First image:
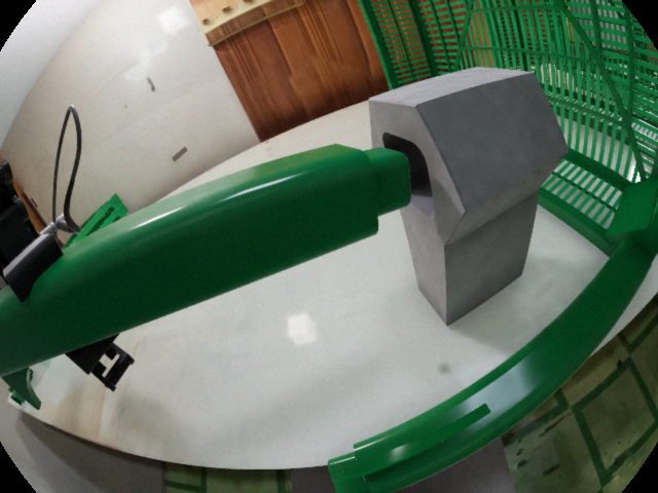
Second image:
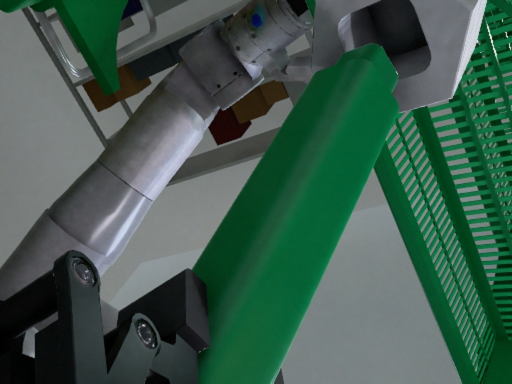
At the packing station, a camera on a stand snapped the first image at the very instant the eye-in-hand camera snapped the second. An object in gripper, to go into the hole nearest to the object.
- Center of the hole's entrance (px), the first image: (407, 173)
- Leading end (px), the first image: (394, 175)
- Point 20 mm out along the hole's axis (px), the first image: (353, 199)
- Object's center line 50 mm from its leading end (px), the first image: (222, 232)
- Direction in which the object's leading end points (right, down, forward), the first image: [0.90, -0.35, 0.26]
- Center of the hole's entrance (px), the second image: (383, 44)
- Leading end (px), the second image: (369, 67)
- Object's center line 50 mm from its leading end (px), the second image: (309, 177)
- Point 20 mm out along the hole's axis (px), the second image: (365, 66)
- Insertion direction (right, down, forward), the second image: [0.44, -0.53, 0.73]
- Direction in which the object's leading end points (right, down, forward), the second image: [0.44, -0.73, 0.53]
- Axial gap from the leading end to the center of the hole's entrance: 6.7 mm
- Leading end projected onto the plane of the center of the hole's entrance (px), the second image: (375, 60)
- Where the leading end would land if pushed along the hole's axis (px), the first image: (412, 166)

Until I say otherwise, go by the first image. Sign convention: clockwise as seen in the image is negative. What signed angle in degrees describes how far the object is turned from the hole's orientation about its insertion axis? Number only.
2

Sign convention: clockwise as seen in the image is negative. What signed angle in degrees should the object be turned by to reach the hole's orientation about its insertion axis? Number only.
-2

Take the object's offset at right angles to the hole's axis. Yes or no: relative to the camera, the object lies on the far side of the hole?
No

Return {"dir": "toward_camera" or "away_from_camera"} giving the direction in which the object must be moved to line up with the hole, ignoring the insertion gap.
{"dir": "away_from_camera"}

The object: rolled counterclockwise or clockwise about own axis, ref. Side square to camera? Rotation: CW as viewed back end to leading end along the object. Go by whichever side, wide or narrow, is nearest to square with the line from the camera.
Clockwise

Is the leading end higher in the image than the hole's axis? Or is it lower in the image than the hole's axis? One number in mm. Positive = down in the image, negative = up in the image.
-1.3

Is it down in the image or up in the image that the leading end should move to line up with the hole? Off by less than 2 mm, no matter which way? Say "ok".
ok

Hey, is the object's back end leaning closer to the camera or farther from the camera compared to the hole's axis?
Closer

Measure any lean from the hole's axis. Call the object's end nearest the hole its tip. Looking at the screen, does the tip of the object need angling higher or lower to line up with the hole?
Higher

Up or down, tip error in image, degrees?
Down 7°

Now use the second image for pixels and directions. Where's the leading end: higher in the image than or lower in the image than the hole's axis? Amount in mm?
Lower, 5.8 mm

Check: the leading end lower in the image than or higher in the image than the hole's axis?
Lower
